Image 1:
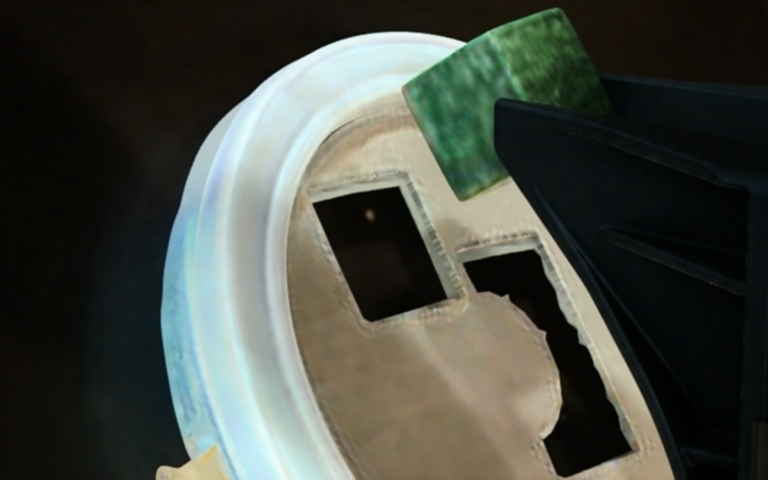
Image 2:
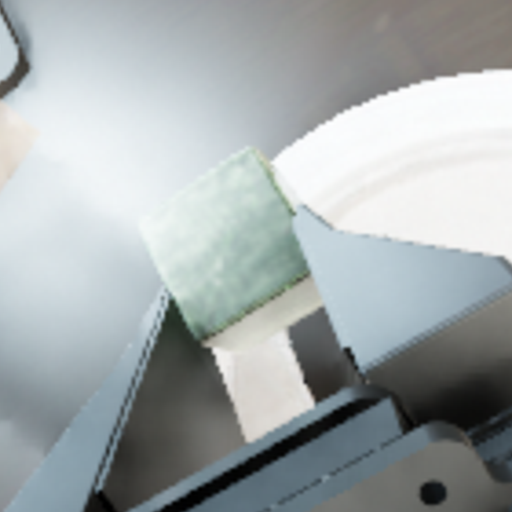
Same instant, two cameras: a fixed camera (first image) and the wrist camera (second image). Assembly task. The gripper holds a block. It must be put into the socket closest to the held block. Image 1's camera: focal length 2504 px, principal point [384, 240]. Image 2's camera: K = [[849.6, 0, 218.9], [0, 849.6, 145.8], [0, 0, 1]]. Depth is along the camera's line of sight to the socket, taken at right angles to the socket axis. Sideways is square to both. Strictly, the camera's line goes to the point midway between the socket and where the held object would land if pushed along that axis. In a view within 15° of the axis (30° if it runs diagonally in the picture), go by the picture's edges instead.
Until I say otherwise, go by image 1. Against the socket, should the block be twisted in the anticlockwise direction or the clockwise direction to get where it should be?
clockwise
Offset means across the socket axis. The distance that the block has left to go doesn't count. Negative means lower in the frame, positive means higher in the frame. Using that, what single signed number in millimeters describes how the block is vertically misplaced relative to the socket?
+11.3 mm
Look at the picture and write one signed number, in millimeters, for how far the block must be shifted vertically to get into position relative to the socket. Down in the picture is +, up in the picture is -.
+11.3 mm
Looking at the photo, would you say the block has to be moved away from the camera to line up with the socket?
Yes
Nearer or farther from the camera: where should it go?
farther
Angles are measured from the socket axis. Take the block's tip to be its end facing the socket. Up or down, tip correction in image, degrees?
Down 3°
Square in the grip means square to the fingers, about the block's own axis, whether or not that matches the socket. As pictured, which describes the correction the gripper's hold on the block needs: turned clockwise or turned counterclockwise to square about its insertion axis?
It needs to be turned clockwise.
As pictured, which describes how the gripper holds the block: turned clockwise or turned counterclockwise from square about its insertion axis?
It's held turned counterclockwise from square.
